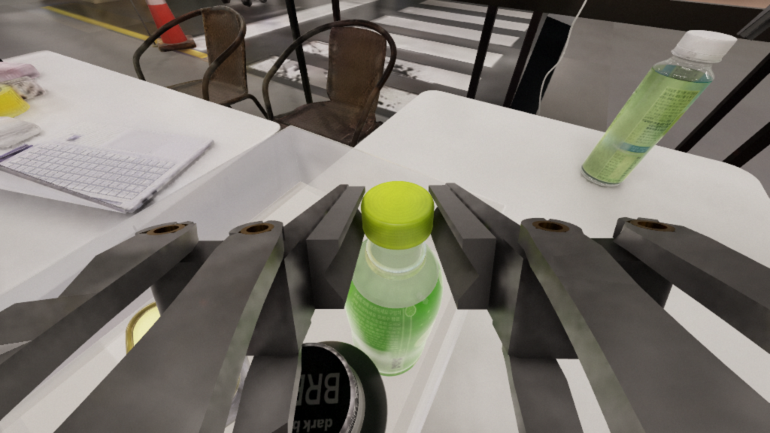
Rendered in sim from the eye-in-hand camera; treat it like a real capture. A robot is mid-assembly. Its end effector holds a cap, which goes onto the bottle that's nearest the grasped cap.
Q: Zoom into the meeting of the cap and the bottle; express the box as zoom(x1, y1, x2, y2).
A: zoom(340, 170, 460, 290)
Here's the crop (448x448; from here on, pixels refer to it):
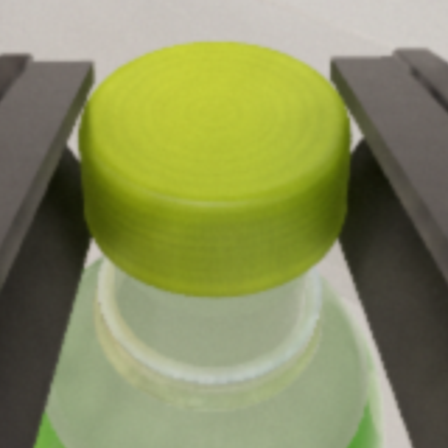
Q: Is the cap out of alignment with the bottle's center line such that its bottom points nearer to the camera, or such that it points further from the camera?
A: nearer
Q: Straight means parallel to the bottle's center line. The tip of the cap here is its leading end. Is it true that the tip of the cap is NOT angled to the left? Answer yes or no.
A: yes
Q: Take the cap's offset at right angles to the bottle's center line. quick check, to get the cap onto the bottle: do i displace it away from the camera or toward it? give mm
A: away from the camera, 2.7 mm
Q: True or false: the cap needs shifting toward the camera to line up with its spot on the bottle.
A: False
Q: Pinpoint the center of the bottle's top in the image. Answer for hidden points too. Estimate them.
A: [214, 231]
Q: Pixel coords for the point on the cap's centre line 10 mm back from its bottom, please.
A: [213, 133]
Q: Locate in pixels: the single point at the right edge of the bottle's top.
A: [316, 240]
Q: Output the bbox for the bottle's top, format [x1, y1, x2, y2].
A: [112, 158, 315, 315]
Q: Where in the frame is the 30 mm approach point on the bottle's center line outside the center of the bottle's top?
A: [229, 50]
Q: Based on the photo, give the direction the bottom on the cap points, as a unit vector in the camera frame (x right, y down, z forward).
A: [0.04, 0.74, 0.67]
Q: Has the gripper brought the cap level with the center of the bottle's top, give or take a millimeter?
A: no
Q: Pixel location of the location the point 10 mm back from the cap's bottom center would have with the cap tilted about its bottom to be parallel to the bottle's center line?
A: [219, 139]
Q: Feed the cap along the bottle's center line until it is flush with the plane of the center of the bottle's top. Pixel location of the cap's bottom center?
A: [210, 248]
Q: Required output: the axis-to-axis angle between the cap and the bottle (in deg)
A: 7
